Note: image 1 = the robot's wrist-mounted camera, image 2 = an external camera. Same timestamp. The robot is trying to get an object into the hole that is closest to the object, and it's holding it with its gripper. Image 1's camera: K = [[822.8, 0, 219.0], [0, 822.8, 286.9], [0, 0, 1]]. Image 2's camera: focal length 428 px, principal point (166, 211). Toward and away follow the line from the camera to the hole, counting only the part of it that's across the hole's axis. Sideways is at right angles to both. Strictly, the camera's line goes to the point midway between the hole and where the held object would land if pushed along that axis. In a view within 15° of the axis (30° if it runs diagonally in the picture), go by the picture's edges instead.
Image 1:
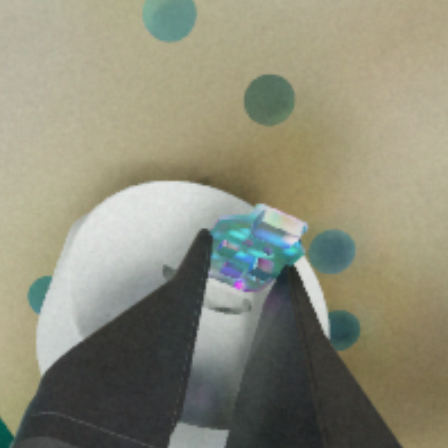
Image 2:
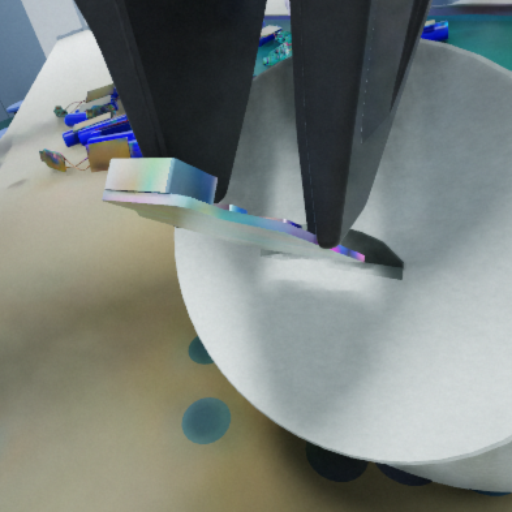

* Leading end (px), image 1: (218, 280)
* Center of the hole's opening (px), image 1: (206, 294)
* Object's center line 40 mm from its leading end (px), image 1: (283, 217)
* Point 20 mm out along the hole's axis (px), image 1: (238, 254)
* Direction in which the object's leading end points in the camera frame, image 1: [-0.34, 0.32, 0.88]
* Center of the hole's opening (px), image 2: (324, 246)
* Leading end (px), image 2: (305, 249)
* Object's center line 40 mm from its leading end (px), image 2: (137, 193)
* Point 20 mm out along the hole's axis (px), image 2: (268, 254)
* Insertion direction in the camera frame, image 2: [0.68, 0.00, 0.74]
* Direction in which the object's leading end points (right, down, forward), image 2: [0.64, 0.20, 0.74]
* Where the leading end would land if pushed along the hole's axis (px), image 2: (322, 247)
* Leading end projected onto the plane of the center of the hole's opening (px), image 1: (207, 294)
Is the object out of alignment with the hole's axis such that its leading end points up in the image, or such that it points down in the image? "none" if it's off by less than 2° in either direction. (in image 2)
Down
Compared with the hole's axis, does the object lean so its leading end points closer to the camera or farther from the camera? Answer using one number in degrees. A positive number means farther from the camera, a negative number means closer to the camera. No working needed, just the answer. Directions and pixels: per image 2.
4
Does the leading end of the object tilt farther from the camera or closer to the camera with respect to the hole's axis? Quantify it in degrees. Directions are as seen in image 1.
Farther, 11°
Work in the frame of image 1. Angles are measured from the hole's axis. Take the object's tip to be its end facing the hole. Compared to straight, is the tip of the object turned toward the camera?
No
